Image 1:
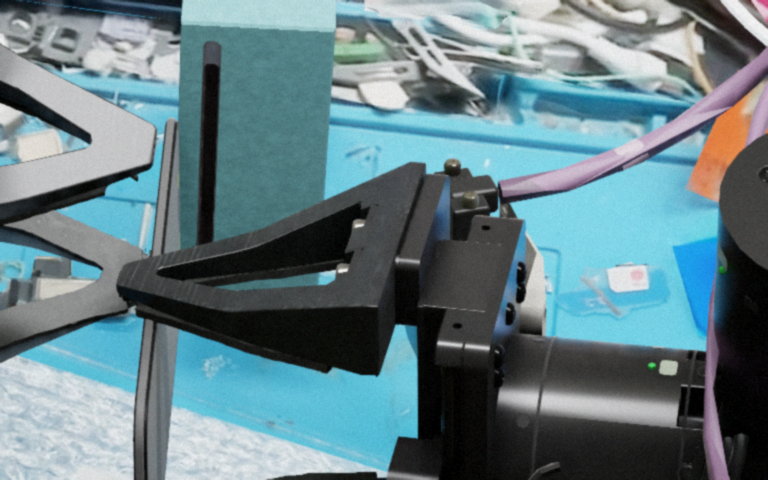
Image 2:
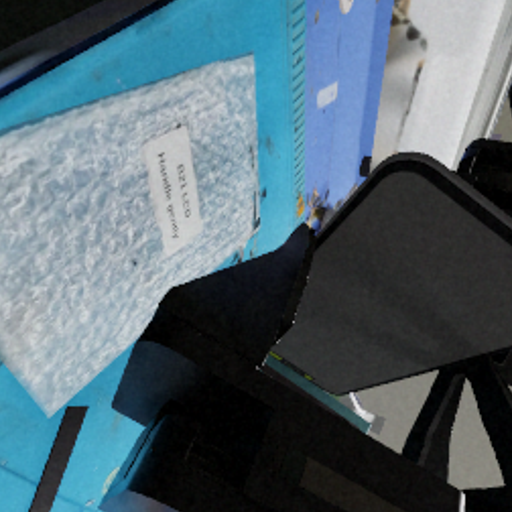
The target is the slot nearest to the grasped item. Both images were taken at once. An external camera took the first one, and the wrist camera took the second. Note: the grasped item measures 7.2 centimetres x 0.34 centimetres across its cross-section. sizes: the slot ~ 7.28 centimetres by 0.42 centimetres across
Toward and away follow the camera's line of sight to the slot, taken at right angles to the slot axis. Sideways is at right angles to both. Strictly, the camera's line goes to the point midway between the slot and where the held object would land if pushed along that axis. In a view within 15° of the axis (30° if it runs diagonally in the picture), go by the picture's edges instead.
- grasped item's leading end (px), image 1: (174, 209)
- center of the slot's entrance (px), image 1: (207, 170)
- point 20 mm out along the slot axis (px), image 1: (205, 209)
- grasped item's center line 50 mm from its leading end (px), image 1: (164, 309)
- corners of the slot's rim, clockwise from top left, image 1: (204, 63), (219, 64), (211, 272), (196, 271)
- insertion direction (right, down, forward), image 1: [-0.01, -0.58, 0.81]
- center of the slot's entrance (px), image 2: (297, 390)
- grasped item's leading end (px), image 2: (286, 363)
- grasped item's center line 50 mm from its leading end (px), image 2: (327, 340)
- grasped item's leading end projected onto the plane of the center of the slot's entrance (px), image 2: (285, 363)
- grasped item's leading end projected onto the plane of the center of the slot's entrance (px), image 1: (174, 208)
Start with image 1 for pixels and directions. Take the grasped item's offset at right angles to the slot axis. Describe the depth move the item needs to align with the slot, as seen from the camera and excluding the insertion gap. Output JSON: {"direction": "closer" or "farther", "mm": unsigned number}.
{"direction": "closer", "mm": 14.2}
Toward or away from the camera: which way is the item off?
Away from the camera
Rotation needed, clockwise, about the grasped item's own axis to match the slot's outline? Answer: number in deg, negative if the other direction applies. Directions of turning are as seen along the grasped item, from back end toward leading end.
2
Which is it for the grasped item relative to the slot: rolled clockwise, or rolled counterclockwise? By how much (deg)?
counterclockwise, 2°
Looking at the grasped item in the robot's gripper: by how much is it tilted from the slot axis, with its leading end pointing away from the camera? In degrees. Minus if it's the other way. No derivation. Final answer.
1
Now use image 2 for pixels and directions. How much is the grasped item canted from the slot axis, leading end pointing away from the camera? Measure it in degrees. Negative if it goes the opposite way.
-1
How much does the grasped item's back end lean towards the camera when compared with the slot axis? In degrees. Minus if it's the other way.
-1
